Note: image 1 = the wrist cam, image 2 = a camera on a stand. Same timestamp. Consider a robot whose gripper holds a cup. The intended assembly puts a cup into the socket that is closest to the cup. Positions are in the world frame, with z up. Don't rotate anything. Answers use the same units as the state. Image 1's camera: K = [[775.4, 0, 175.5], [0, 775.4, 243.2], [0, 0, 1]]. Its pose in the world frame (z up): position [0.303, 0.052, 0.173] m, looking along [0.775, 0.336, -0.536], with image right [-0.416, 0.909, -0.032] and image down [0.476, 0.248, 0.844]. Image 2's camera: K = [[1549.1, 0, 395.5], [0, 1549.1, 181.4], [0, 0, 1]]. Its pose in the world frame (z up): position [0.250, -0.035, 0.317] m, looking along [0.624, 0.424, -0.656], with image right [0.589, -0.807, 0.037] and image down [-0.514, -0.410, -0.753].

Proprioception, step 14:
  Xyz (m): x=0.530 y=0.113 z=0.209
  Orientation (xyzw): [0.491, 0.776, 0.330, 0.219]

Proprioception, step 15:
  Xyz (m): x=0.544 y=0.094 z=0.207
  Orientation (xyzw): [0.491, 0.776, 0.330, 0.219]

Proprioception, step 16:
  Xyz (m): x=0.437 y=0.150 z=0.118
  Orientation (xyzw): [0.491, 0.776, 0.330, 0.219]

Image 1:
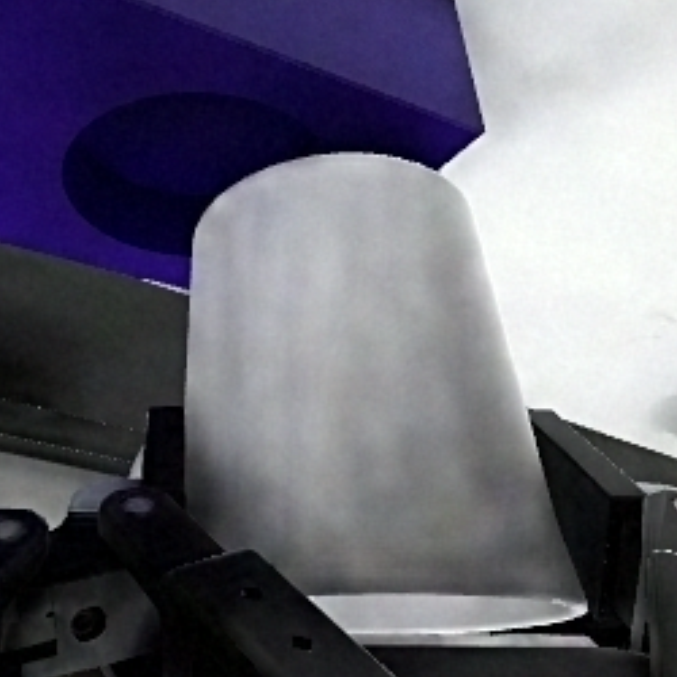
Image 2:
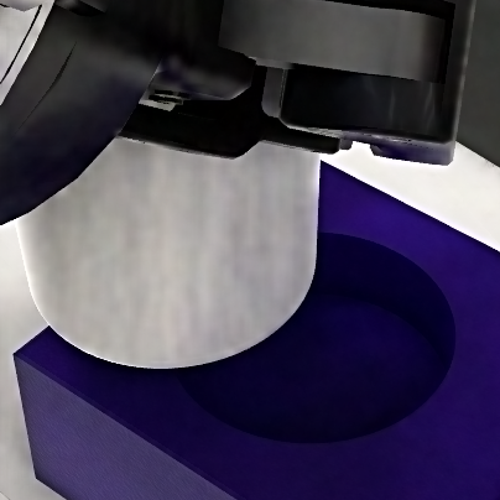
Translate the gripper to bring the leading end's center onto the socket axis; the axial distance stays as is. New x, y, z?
x=0.452 y=0.123 z=0.118
